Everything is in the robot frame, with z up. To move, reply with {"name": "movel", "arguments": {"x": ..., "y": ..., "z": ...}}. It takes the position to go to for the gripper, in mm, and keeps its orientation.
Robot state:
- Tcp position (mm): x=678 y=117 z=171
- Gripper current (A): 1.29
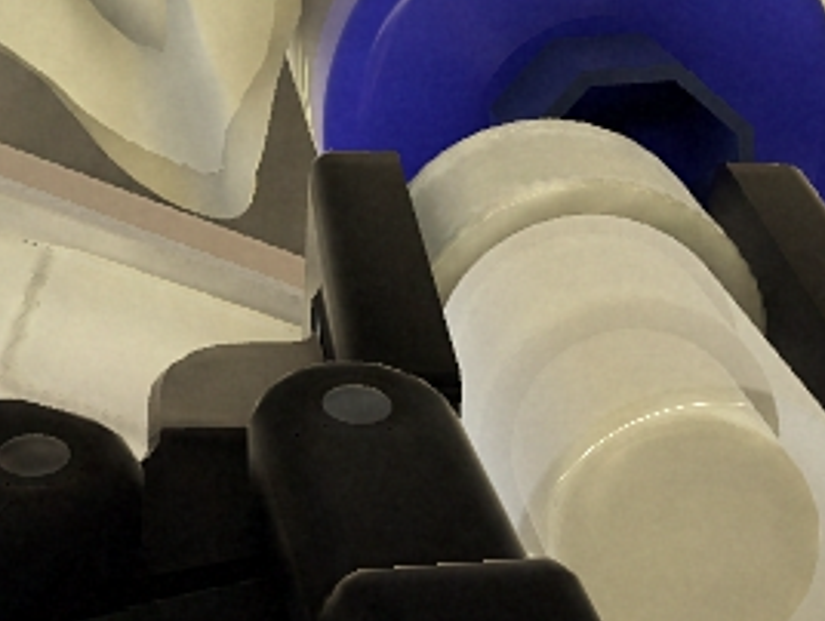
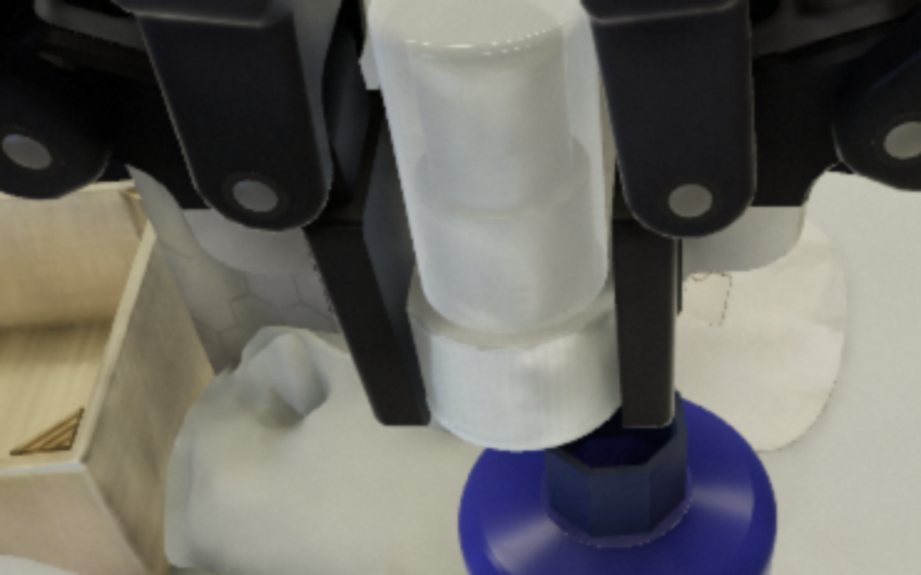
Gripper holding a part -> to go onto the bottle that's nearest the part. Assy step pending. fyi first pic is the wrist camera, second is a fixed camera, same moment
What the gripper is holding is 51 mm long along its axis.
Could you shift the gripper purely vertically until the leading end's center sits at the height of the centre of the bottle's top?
{"name": "movel", "arguments": {"x": 678, "y": 117, "z": 156}}

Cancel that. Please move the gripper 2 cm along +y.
{"name": "movel", "arguments": {"x": 678, "y": 137, "z": 171}}

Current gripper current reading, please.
1.29 A
